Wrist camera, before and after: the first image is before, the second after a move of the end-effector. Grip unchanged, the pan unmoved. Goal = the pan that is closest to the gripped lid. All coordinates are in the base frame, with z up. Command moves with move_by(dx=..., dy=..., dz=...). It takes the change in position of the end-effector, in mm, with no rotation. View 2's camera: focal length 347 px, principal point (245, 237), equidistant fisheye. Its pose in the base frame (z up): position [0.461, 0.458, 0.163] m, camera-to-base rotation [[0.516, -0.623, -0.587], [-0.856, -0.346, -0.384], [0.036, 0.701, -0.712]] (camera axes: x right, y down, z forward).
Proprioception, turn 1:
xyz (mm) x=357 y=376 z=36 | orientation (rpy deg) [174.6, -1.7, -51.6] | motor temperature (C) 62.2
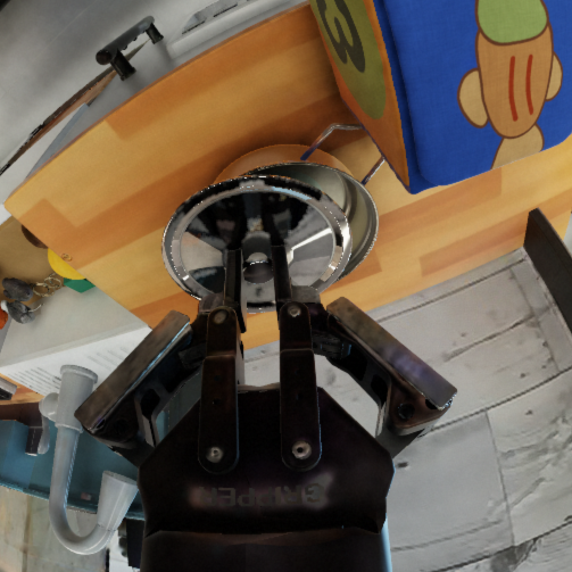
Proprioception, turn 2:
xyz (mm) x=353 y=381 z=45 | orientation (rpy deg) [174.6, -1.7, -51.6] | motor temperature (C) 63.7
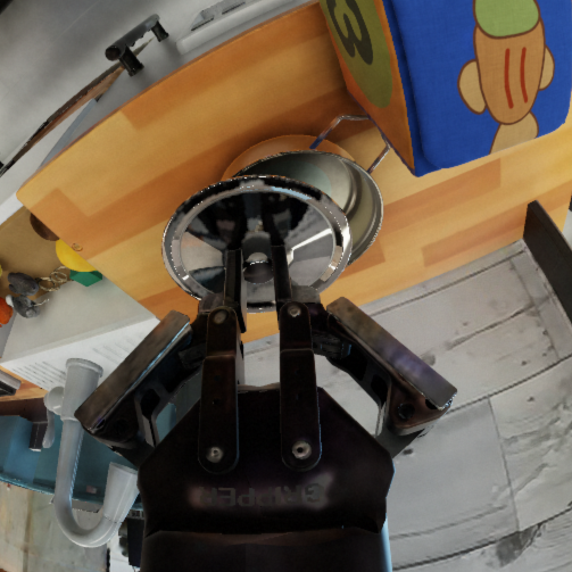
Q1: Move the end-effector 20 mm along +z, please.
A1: move_by(dx=0, dy=0, dz=20)
